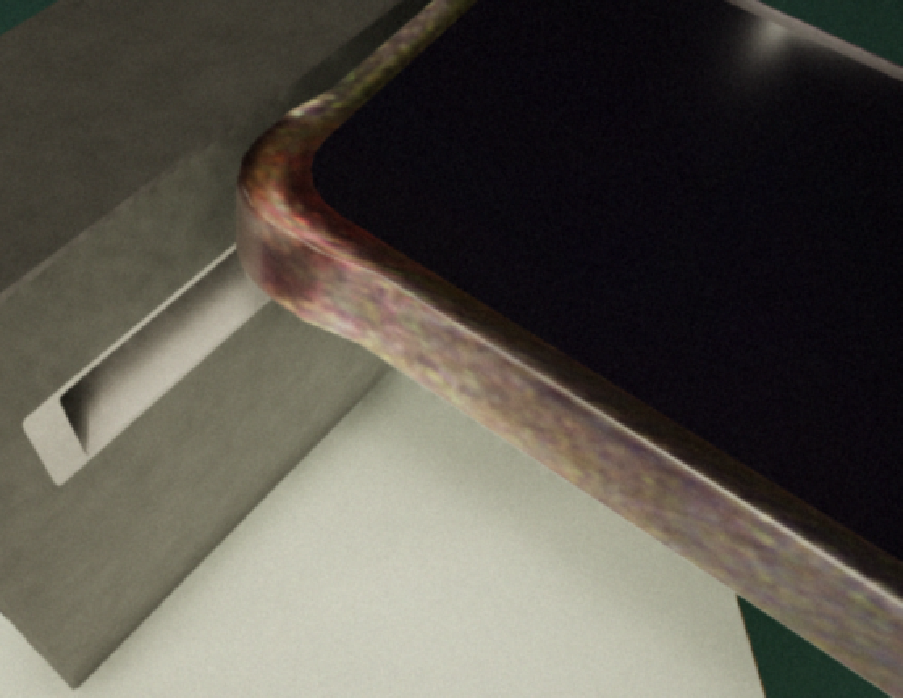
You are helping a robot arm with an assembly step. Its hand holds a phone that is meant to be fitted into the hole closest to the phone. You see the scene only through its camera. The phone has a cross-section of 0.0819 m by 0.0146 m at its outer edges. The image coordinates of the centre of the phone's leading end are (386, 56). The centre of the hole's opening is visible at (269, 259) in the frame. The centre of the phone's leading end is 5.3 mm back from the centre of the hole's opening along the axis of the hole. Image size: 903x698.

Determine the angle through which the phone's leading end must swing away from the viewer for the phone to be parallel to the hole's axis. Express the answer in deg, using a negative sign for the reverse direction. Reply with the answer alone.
8
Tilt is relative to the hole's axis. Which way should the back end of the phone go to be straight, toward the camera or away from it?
Toward the camera, by 8°.
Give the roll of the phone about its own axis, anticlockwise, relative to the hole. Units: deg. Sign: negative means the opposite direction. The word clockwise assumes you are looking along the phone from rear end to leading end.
-1
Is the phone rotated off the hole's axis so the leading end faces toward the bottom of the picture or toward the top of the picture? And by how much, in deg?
2 deg up
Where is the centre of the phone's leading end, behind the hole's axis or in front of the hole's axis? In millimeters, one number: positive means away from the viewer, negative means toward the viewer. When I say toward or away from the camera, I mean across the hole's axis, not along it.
-7.2
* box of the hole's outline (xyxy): [57, 88, 427, 457]
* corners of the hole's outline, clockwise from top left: (57, 397), (427, 88), (421, 161), (86, 457)
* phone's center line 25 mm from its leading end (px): (536, 137)
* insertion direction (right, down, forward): [-0.74, -0.51, 0.44]
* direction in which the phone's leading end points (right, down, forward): [-0.79, -0.54, 0.30]
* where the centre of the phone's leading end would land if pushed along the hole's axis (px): (358, 43)
